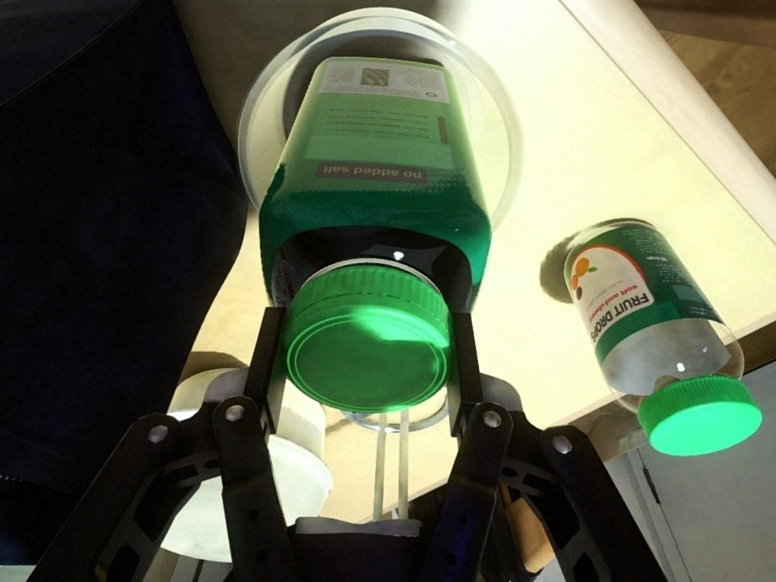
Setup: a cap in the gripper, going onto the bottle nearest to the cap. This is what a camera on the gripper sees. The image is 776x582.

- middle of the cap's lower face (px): (369, 327)
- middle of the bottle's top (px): (370, 321)
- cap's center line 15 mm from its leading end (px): (367, 359)
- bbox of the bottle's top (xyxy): [293, 262, 447, 369]
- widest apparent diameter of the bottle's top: 155 px
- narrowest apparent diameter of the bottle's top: 105 px
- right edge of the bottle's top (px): (446, 326)
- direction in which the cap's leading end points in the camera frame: [0.02, -0.69, 0.73]
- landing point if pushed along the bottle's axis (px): (369, 323)
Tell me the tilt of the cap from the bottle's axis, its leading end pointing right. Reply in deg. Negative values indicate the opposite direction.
0
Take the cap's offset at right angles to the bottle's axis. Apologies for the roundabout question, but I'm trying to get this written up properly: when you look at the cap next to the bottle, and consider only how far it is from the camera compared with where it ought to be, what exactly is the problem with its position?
It's too far from the camera
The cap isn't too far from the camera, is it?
Yes, it is.
